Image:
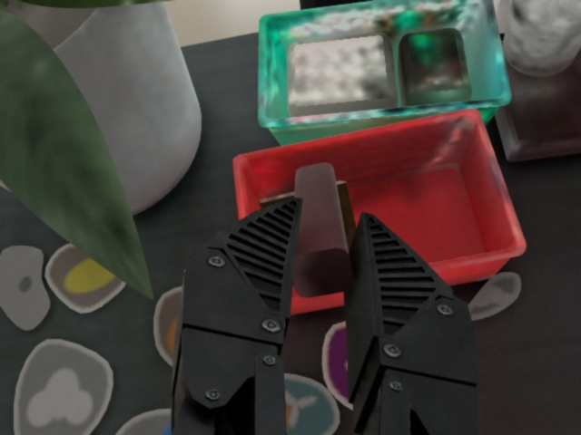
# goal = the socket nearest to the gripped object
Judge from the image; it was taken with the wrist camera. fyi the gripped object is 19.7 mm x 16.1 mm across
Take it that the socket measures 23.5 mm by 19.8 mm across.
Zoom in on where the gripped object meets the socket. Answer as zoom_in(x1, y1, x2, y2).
zoom_in(210, 60, 460, 310)
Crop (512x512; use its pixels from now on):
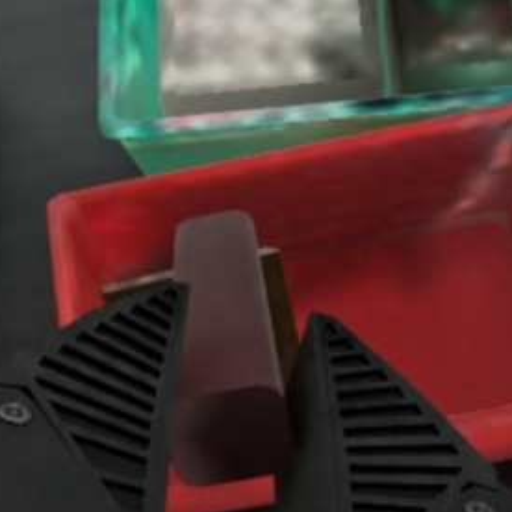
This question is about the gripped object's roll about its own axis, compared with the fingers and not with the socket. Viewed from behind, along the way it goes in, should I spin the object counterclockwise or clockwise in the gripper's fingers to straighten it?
clockwise
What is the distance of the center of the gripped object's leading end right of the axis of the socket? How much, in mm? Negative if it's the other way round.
-4.3
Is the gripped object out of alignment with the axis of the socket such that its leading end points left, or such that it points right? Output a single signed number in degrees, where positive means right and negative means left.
7
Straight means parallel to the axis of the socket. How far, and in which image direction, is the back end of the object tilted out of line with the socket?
7° to the left
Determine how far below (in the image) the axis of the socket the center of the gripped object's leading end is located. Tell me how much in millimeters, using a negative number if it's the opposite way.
-23.5
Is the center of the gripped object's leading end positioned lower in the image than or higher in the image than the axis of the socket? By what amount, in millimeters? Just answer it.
Higher, 23.5 mm
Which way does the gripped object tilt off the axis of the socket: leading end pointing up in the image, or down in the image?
Up
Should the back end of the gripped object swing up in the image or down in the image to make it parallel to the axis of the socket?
Up
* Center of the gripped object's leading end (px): (217, 244)
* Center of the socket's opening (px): (230, 335)
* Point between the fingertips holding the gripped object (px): (232, 366)
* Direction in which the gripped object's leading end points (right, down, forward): [0.03, -0.34, 0.94]
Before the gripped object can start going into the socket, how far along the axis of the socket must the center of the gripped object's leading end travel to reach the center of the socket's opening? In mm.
Unclear from nearly end-on: roughly 0 to 13 mm. A look from the side would help.
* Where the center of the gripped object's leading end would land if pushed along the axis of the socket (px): (214, 244)
